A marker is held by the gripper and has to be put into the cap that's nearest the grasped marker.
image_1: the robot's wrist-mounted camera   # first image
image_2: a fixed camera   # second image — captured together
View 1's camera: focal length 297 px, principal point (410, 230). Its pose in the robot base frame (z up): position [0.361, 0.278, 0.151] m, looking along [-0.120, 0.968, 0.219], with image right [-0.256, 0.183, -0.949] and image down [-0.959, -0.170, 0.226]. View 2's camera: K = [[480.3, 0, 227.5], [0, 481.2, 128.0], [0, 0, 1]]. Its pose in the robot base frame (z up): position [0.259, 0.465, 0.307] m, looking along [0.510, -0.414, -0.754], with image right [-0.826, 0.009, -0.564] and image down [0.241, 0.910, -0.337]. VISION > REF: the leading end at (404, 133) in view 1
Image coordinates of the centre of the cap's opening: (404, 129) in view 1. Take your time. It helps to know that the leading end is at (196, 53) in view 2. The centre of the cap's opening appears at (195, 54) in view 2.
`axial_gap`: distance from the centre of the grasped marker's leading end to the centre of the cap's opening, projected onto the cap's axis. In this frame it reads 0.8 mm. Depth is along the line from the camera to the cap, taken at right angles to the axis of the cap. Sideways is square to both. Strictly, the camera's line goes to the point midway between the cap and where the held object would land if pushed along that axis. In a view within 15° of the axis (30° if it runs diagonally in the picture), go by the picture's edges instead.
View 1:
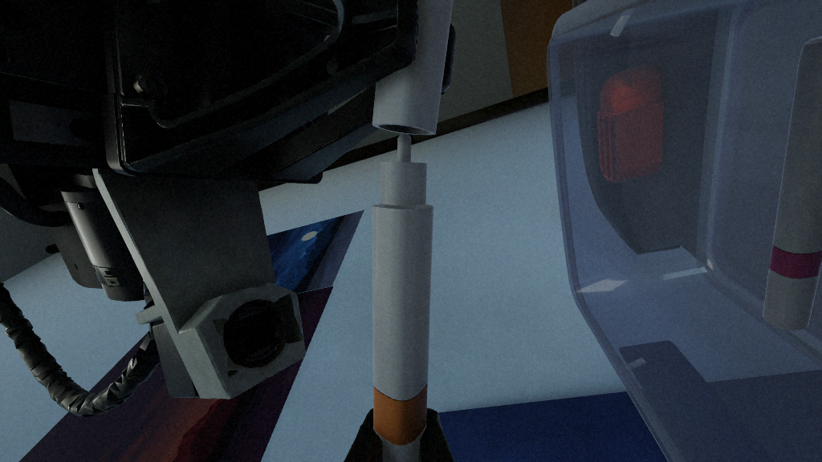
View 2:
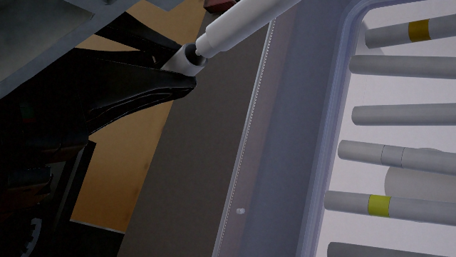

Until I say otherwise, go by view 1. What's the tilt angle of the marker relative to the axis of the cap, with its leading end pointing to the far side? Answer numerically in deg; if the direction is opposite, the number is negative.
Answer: 1

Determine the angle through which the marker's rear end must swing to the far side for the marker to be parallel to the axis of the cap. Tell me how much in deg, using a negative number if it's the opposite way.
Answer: 1

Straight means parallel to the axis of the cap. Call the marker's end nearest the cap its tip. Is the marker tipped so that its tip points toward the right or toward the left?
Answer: Its tip points toward the left.

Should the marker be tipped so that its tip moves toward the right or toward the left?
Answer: Its tip should move toward the right.
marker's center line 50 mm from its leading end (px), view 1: (401, 343)
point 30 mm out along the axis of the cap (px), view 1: (389, 261)
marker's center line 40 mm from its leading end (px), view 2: (256, 10)
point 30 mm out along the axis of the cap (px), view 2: (232, 20)
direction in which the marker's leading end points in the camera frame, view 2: [-0.63, 0.32, 0.70]
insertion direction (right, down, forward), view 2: [-0.55, 0.35, 0.76]
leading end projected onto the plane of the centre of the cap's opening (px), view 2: (195, 54)
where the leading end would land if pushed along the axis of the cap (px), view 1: (404, 129)
